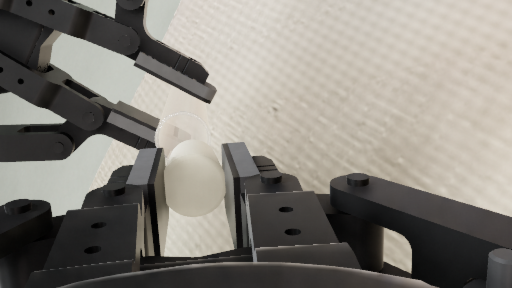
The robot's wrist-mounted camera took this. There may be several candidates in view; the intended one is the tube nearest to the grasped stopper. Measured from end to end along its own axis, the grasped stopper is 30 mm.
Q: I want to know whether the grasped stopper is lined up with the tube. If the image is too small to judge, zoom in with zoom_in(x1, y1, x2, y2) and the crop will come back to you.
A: zoom_in(140, 100, 260, 220)
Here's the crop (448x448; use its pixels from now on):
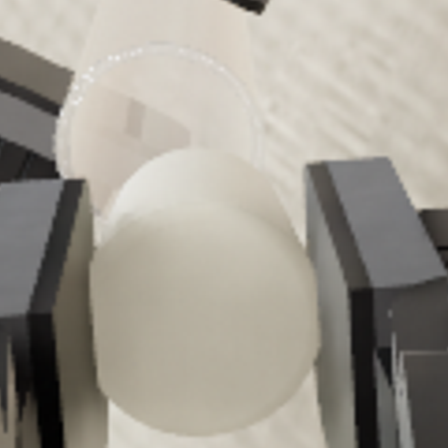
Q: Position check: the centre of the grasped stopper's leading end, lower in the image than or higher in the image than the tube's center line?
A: Lower
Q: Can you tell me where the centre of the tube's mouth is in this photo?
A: (161, 146)
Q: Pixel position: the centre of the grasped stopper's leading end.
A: (198, 231)
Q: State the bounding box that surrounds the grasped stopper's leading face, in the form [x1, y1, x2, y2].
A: [109, 145, 286, 316]
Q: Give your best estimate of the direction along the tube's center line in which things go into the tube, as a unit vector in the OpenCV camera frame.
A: [-0.11, -0.23, 0.97]
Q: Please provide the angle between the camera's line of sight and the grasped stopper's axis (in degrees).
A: 14
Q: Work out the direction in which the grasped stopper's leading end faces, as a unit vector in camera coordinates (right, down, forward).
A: [-0.12, -0.21, 0.97]
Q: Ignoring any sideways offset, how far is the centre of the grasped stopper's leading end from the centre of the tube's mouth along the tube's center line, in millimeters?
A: Unclear from nearly end-on: probably 0 to 18 mm. A side view would help.
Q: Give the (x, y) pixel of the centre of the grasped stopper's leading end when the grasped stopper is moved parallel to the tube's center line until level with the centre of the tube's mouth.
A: (198, 201)
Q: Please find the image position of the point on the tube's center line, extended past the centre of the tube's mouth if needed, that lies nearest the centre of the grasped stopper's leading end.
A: (158, 173)
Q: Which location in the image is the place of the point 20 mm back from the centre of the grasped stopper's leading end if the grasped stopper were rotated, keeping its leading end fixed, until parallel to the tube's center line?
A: (197, 294)
